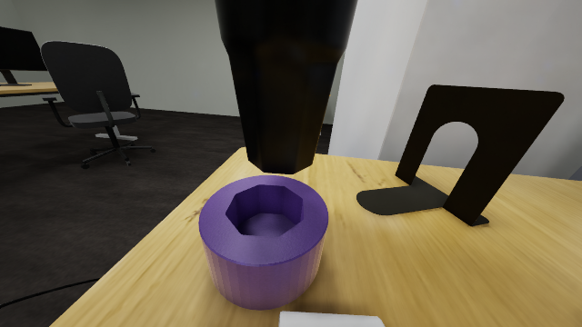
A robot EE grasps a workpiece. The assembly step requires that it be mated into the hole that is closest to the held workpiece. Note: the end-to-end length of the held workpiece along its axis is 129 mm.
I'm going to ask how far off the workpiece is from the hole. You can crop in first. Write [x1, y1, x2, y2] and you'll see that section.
[90, 7, 410, 327]
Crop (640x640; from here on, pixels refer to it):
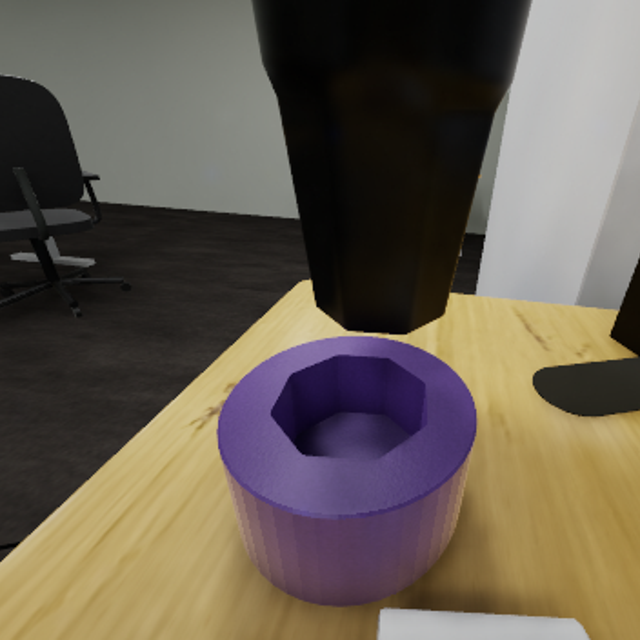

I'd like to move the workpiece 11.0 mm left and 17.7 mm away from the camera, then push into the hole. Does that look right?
No. That move goes the wrong way. Tilt the workpiece's back end 5.7° away from the camera, pivoting on its leading end. Shift the workpiece 11.0 mm left and 17.7 mm towards the camera. Then slide it straight in.

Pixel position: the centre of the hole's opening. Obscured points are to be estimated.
x=353, y=397

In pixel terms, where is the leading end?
x=382, y=298

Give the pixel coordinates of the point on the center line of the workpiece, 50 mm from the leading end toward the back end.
x=386, y=170

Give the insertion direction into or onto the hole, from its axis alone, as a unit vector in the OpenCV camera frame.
[-0.06, 0.89, 0.45]

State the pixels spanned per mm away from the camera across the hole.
1.6

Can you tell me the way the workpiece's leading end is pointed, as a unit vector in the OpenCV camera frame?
[-0.06, 0.84, 0.54]

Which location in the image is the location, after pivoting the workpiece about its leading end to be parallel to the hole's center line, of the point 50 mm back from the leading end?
x=387, y=168

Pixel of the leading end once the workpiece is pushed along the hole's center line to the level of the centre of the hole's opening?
x=379, y=371
